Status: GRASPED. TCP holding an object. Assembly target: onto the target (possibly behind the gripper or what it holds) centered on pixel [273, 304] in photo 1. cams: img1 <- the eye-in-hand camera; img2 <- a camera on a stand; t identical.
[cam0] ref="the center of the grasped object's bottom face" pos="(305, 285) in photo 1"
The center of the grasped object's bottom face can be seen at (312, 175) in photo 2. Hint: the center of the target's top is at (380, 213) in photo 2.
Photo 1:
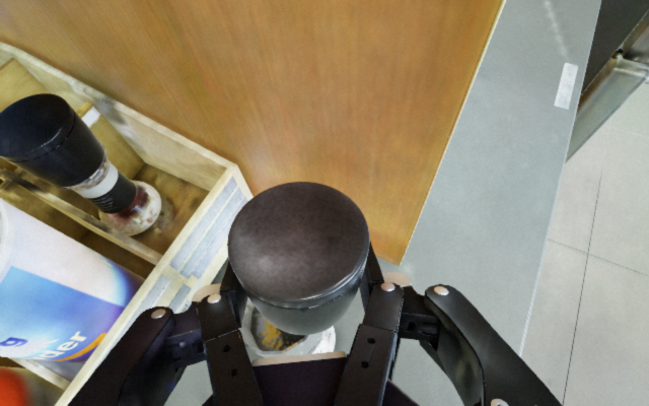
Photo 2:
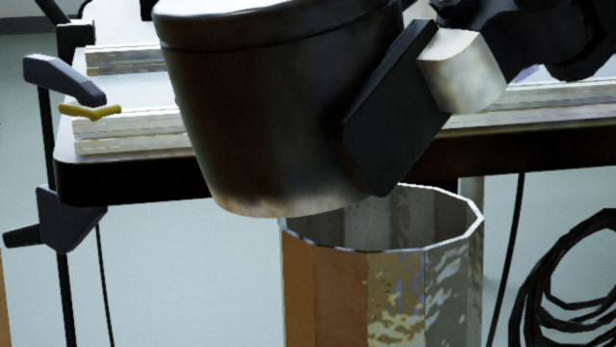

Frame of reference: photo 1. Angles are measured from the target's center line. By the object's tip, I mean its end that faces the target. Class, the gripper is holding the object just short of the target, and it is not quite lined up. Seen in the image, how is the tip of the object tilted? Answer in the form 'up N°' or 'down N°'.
down 10°
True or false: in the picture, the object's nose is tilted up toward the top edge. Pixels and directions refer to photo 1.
False
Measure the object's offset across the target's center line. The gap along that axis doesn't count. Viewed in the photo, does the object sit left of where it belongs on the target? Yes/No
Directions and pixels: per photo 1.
No
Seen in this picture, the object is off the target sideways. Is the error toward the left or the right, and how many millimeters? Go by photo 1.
Toward the right, 18 mm
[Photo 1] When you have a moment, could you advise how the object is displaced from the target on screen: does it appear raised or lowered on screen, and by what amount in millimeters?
Raised, 8 mm
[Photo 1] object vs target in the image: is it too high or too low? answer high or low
high
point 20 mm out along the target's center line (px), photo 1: (265, 295)
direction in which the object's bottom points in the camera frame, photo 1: [0.02, 0.62, 0.78]
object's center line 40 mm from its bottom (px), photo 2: (279, 22)
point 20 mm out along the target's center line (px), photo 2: (380, 134)
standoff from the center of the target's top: 7 mm
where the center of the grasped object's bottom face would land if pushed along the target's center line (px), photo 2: (312, 201)
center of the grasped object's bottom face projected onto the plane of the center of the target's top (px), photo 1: (306, 289)
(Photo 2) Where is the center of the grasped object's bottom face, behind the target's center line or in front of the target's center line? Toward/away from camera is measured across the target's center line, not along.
behind
